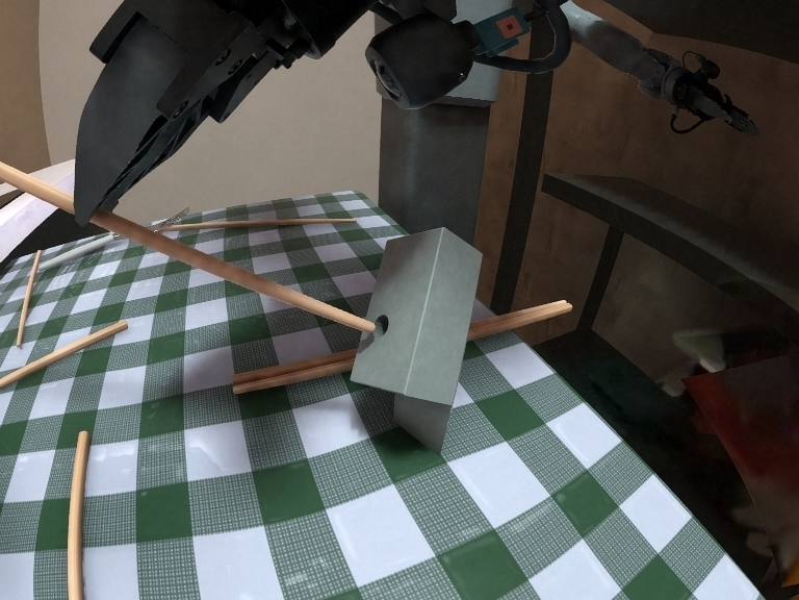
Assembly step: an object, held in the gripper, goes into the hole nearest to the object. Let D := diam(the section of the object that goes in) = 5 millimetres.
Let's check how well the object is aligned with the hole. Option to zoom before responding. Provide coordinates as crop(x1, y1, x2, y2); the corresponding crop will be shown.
crop(290, 280, 400, 390)
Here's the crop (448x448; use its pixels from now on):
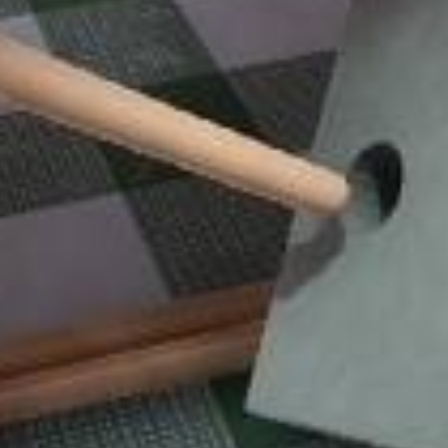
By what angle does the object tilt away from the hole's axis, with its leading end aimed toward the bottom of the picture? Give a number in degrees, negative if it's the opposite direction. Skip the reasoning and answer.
0
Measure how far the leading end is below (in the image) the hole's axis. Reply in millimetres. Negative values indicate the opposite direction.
2
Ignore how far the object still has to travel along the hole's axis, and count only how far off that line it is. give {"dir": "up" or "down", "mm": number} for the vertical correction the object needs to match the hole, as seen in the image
{"dir": "up", "mm": 2}
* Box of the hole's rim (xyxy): [338, 142, 403, 236]
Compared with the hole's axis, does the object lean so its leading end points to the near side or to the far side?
Near side
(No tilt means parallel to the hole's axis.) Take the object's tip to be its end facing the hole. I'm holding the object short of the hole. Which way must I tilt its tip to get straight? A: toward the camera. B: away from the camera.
B
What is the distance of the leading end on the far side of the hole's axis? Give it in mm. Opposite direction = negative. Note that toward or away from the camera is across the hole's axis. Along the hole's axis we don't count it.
0
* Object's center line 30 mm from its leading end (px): (51, 88)
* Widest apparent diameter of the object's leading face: 46 px
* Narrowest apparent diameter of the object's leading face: 16 px
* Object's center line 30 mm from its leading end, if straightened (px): (73, 100)
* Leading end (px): (342, 200)
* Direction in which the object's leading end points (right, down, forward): [0.85, 0.36, 0.38]
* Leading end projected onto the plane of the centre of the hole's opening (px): (362, 207)
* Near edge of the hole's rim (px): (398, 199)
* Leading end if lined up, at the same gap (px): (351, 181)
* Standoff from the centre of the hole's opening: 2 mm
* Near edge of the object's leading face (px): (350, 203)
